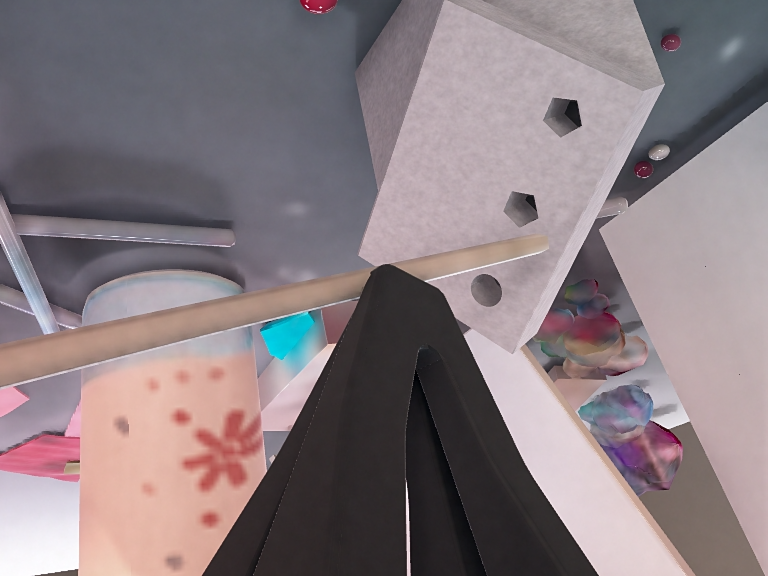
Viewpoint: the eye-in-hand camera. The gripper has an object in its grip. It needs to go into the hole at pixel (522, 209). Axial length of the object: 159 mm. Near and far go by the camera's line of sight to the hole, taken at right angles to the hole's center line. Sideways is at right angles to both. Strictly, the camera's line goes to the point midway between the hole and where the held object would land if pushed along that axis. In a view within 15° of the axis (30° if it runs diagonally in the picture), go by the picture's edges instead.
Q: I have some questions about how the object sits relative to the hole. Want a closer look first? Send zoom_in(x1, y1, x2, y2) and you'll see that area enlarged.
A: zoom_in(480, 150, 650, 320)
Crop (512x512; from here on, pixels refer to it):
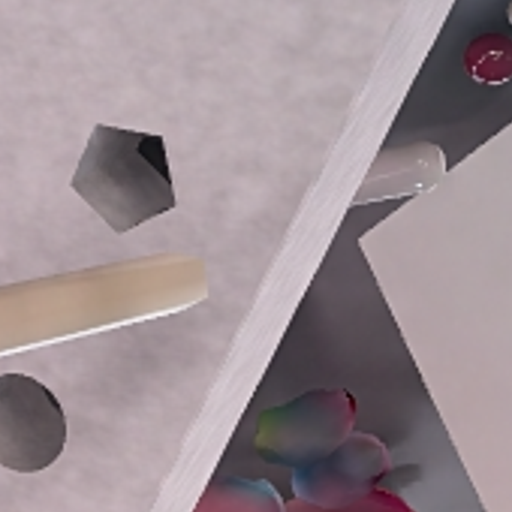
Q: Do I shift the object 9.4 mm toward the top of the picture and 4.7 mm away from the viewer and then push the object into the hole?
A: No. Tilt the object's tail end 9 degrees toward the bottom of the picture, pivoting on its leading end. Then make that move, and push it straight in.
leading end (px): (193, 280)
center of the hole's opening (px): (129, 180)
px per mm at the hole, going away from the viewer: 11.3
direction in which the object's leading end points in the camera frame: [0.61, -0.15, 0.78]
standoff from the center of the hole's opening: 8.7 mm
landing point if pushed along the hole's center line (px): (235, 253)
